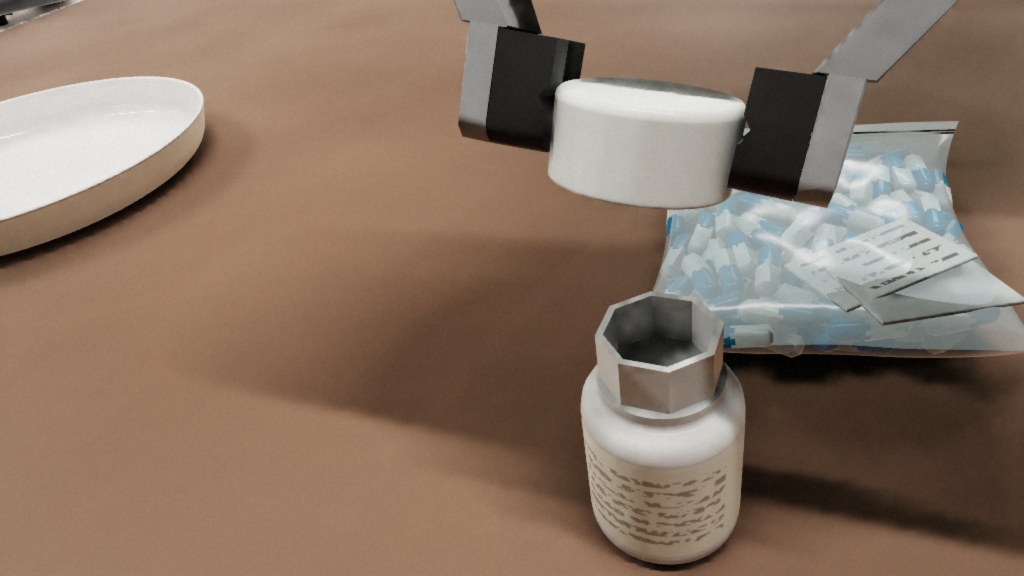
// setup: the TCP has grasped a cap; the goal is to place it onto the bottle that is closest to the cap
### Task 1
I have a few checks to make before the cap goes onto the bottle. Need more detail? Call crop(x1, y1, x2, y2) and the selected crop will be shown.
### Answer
crop(340, 20, 810, 490)
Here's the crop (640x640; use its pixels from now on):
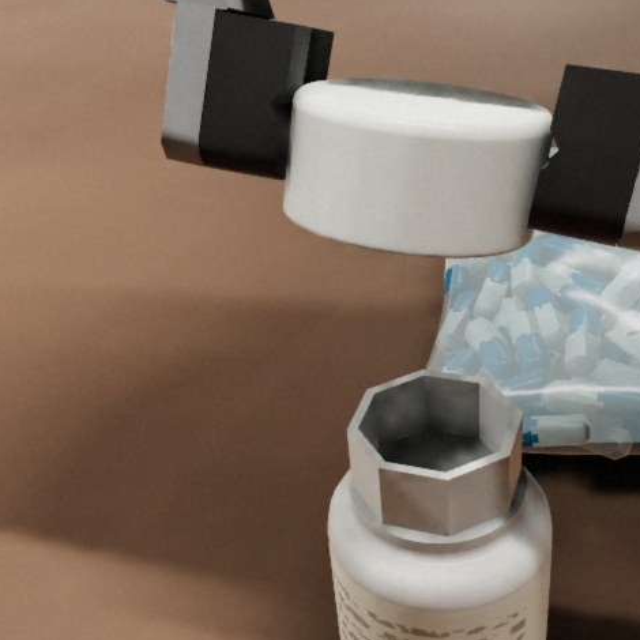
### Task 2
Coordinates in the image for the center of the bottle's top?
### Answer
(434, 420)
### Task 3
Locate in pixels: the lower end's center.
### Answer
(405, 219)
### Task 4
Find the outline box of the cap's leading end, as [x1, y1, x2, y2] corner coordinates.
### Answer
[283, 187, 531, 259]
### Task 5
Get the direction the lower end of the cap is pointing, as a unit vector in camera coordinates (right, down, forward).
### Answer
[-0.07, 0.91, 0.41]
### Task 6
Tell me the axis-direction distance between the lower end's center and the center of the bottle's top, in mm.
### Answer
33.1 mm
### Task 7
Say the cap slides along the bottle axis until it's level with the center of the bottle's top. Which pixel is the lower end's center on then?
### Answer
(415, 431)
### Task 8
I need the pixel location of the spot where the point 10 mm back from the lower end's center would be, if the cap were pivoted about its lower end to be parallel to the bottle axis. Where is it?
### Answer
(402, 141)
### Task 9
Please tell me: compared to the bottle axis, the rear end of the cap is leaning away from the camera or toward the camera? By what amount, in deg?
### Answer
Away, 13°
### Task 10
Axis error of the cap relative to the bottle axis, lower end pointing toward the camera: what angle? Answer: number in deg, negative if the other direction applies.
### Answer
13
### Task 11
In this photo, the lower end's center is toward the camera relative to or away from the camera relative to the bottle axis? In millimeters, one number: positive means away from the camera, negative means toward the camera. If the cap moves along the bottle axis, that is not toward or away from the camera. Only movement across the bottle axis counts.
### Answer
-2.2
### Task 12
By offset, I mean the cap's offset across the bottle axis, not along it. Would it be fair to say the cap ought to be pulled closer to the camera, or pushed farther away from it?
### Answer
pushed
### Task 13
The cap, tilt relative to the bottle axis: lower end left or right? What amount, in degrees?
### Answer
Left, 10°
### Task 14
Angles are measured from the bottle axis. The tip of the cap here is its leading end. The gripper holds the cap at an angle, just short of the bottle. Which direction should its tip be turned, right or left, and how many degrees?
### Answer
Right, 10 degrees
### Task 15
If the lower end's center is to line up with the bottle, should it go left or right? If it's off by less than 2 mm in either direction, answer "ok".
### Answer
Right
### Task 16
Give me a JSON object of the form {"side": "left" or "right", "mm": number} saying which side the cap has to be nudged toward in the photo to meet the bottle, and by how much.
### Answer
{"side": "right", "mm": 2.7}
